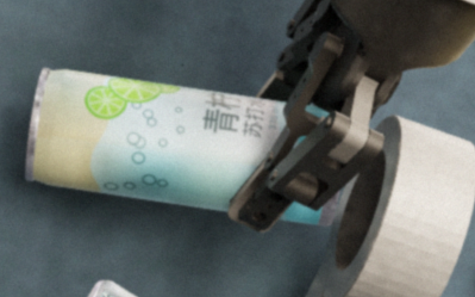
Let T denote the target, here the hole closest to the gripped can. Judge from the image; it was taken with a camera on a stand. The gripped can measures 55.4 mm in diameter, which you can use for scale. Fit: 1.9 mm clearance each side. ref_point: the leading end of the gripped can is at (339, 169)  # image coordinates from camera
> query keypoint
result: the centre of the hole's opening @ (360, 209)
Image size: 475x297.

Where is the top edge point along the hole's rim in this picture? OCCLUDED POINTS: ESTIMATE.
(380, 148)

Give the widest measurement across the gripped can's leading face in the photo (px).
115 px

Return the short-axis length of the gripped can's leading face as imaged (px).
8 px

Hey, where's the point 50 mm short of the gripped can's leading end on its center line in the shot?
(234, 153)

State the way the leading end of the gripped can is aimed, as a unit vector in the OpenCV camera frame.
[0.99, 0.15, -0.02]

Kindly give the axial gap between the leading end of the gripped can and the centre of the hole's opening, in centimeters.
0.91 cm

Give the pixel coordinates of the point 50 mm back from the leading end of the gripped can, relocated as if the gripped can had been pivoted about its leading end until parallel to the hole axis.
(240, 135)

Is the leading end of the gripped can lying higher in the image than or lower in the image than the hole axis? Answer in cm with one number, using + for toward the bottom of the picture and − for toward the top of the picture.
-1.44

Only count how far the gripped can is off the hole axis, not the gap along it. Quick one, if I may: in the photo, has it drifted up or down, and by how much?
Up, 14.4 mm

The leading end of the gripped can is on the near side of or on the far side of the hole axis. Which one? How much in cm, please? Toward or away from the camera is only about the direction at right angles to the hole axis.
Unclear from this view: somewhere between 2.00 cm to the far side and 3.00 cm to the far side. I'd look again from closer, or from another side.

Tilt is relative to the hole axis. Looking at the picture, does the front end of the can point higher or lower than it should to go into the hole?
higher

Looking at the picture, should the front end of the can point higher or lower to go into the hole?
lower

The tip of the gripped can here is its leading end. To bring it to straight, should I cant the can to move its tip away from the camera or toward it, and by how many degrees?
Tip away from the camera, 8°

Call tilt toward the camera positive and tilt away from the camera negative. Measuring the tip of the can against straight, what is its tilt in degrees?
+8°
